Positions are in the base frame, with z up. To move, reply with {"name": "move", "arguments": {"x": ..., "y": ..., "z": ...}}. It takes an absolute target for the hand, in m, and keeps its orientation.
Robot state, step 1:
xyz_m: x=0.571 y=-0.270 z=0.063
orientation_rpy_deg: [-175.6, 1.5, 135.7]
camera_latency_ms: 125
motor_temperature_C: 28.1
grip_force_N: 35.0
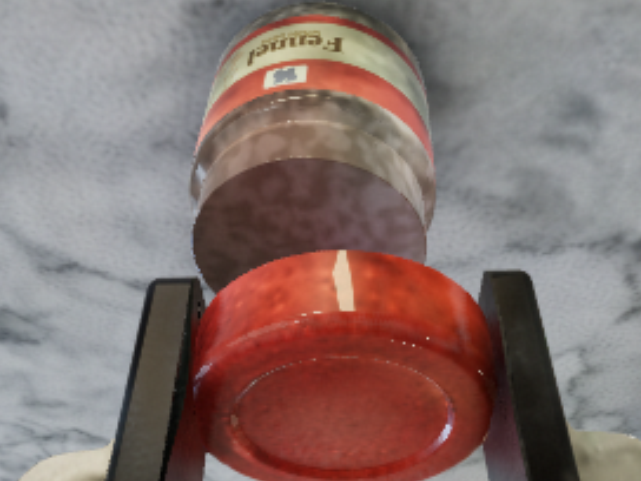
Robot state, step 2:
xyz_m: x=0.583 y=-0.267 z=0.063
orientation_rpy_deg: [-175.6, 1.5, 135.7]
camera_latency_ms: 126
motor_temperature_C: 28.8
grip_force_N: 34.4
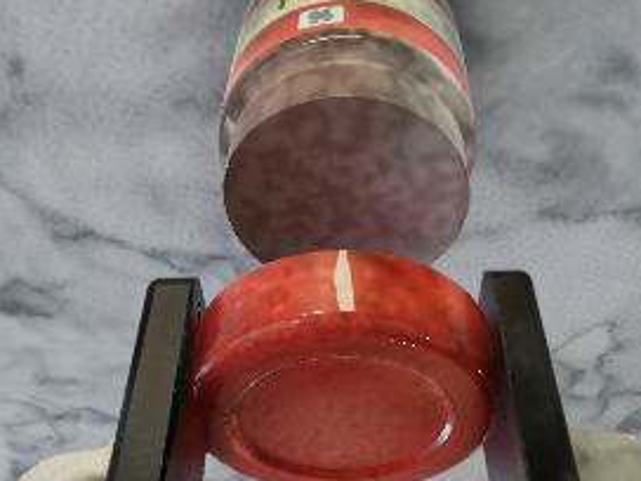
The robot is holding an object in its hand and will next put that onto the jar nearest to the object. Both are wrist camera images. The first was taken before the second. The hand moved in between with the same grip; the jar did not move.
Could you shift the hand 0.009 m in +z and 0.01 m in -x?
{"name": "move", "arguments": {"x": 0.573, "y": -0.267, "z": 0.072}}

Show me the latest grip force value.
34.4 N

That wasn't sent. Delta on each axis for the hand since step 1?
x=0.012 y=0.003 z=0.000
